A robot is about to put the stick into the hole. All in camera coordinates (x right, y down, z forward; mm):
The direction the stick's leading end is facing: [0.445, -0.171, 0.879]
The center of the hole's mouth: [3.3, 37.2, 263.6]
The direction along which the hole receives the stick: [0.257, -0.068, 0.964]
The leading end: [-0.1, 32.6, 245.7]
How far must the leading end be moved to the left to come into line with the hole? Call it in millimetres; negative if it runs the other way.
1.2
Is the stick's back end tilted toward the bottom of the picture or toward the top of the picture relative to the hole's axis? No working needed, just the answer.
Down
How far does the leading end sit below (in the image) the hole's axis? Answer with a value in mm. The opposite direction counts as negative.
-5.9
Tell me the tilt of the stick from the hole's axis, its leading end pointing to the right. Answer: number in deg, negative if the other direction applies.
11.6
